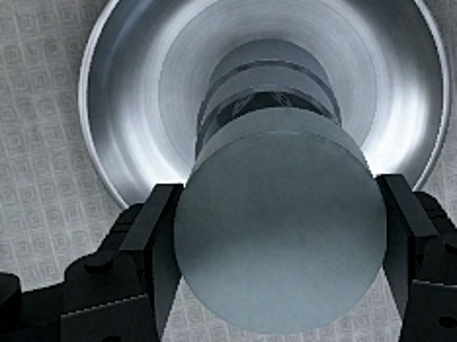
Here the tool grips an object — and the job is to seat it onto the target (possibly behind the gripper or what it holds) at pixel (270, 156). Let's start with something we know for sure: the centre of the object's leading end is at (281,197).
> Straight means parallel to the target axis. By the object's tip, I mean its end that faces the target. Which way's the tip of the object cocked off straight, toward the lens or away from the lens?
Away

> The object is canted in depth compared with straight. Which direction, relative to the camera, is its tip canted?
Away from the camera

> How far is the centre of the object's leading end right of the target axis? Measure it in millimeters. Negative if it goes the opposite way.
2.7

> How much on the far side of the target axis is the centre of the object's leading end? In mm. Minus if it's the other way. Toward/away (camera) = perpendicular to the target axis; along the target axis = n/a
5.7
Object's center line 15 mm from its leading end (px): (281,222)
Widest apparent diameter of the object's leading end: 186 px
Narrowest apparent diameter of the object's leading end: 178 px
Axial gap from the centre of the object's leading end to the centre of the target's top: 14.4 mm
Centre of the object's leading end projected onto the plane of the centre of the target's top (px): (280,173)
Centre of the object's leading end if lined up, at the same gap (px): (270,179)
